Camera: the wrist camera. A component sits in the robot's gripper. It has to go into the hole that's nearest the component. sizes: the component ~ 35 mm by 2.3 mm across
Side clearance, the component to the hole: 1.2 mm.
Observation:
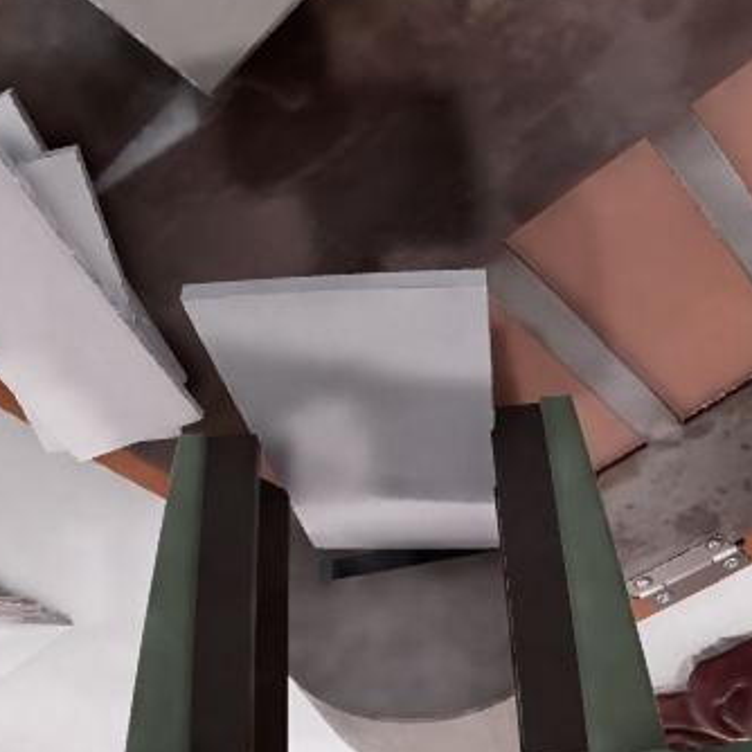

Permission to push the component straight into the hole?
Not yet. Swing the component's rear end 2° left and 13° farther from the camera, pivoting on its leading end. Roll it 9° counterclockwise, as seen from its rear end. Move the component 2.6 mm right. Then push it straight in.
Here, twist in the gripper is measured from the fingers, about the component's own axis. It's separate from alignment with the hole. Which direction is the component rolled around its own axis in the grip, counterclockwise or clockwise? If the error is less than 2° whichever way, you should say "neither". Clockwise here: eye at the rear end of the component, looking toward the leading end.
Clockwise
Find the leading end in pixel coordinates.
[406, 542]
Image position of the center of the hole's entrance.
[424, 553]
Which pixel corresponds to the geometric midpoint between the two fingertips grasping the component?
[380, 457]
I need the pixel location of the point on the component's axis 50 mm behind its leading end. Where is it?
[363, 401]
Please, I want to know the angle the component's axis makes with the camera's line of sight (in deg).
23°
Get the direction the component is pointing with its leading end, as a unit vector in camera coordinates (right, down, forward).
[0.12, 0.49, 0.86]
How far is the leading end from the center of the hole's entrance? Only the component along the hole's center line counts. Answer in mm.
5.0 mm
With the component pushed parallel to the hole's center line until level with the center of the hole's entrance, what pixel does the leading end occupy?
[412, 557]
